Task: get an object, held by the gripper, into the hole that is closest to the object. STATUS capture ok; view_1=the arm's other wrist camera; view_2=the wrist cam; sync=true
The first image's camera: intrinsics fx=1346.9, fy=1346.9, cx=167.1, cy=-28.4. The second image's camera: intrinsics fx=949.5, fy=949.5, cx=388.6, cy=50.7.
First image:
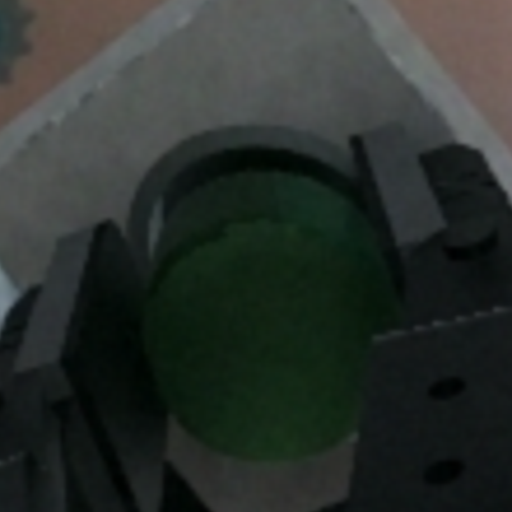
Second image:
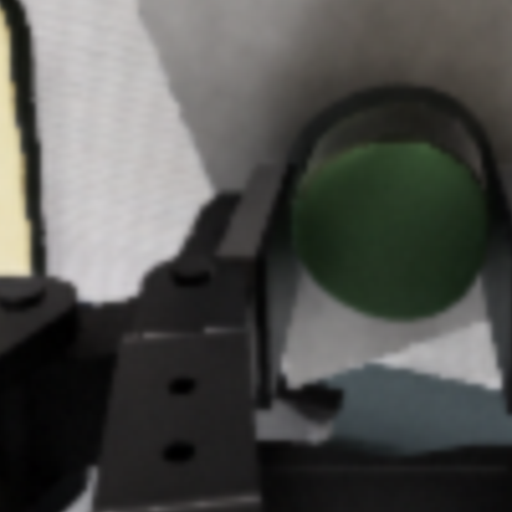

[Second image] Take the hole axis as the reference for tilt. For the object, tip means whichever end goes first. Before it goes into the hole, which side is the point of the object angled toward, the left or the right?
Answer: It's angled toward the right.
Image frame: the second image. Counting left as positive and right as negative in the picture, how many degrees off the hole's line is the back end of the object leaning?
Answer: 6°
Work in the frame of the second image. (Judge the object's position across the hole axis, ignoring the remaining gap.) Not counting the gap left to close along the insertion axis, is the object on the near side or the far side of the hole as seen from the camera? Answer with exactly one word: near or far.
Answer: near
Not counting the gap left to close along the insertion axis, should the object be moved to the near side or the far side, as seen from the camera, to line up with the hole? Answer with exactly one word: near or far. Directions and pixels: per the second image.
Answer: far
